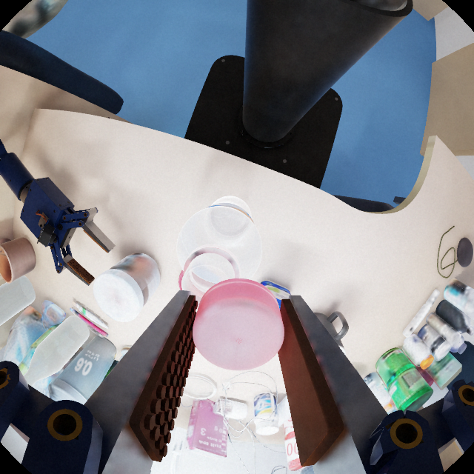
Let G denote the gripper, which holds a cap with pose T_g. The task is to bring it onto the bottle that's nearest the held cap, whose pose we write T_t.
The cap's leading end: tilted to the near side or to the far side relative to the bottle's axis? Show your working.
Leading end at (238, 315)
10 mm back along its center line: (238, 329)
If it were straight, that would be at (238, 331)
The difference has a component of 1.7 px to the near side
At about 2.22 px/mm, that's 1.7 / 2.22 = 0.8 mm
Its back end leans asin(0.8 / 10) = 5° that way, so its leading end points to the far side
So: Far side
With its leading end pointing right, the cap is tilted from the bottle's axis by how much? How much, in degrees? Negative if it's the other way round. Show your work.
Leading end at (238, 315)
10 mm back along its center line: (238, 329)
If it were straight, that would be at (238, 331)
The difference has a component of 0.3 px left
At about 2.87 px/mm, that's 0.3 / 2.87 = 0.1 mm
Its back end leans asin(0.1 / 10) = 1° that way, so its leading end points right
So: 1
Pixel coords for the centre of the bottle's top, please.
(207, 287)
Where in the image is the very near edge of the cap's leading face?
(246, 278)
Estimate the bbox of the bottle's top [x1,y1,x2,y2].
[181, 262, 233, 309]
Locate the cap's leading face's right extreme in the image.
(278, 320)
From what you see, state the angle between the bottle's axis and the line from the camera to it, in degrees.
28
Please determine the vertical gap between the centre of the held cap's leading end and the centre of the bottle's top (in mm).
23.8
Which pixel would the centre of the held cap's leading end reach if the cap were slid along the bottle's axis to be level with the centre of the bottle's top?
(239, 288)
